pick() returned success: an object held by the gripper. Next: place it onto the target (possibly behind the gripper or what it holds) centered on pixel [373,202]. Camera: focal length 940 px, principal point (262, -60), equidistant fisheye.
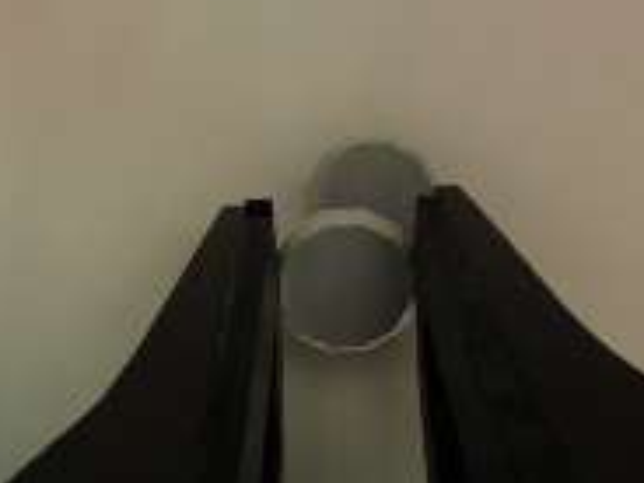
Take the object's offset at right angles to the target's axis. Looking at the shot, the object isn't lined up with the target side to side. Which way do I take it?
Right

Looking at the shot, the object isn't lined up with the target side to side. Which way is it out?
Left

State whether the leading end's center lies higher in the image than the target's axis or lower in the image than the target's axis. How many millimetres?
8 mm lower

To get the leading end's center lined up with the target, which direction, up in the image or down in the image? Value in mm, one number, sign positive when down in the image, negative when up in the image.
-8

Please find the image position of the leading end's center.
(345, 275)

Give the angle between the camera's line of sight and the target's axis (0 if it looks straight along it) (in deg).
5

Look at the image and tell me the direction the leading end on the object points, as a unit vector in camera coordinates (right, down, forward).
[0.06, 0.07, 1.00]

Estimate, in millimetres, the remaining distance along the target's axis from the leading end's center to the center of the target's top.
Unclear when looking along the axis: probably 1 to 13 mm. A look from the side would settle it.

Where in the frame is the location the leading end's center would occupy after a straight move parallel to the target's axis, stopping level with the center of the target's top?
(344, 268)

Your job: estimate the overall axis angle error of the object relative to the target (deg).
8

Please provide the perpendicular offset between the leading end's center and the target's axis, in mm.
9
